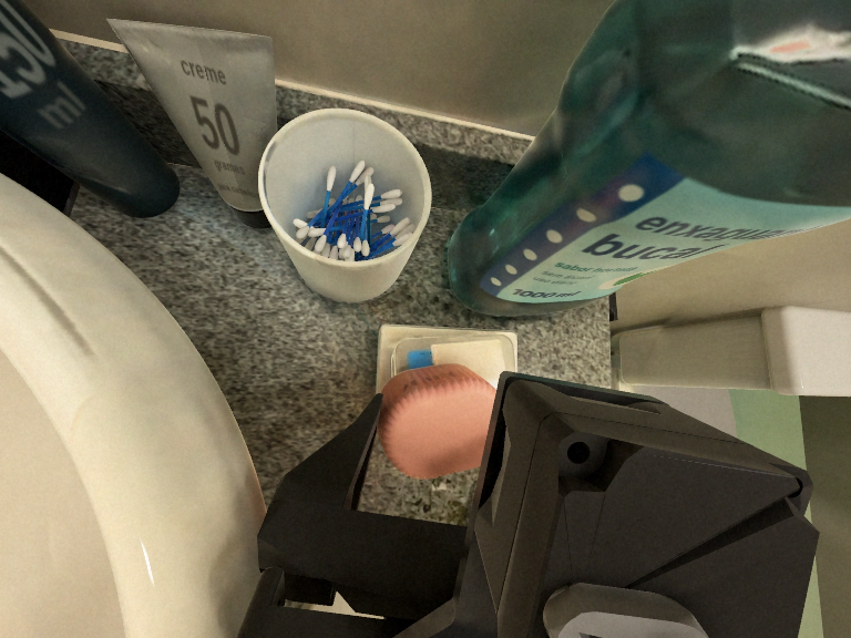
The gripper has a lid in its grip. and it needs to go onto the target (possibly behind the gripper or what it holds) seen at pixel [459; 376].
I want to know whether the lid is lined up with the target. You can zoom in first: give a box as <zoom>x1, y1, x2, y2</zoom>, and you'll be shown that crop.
<zoom>230, 270, 530, 570</zoom>
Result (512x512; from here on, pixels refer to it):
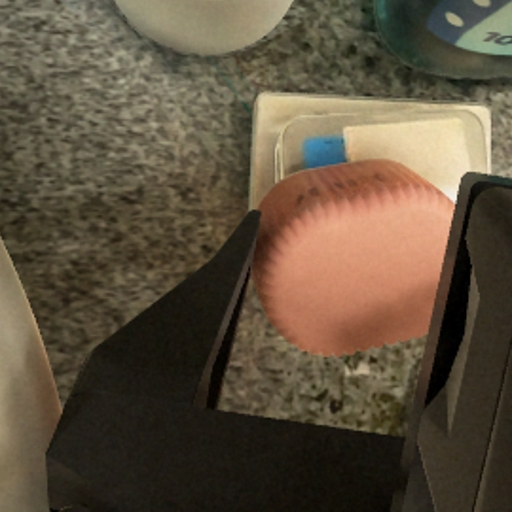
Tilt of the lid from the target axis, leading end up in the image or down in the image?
Up
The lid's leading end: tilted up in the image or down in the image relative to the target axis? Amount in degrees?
9° up
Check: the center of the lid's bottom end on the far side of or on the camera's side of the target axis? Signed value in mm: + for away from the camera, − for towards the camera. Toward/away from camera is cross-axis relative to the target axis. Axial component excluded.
-15
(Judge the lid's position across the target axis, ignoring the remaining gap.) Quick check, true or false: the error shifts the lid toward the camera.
True
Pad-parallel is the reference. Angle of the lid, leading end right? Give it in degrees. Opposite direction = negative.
-9
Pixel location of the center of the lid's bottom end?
(344, 233)
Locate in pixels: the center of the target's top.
(392, 181)
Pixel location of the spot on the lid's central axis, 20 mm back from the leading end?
(359, 249)
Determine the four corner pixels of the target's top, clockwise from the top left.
(282, 114), (484, 108), (496, 246), (288, 263)
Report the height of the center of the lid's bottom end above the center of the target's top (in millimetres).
4
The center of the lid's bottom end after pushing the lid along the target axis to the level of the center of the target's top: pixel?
(341, 232)
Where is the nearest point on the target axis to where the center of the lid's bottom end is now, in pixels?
(395, 181)
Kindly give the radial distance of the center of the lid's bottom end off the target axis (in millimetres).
26
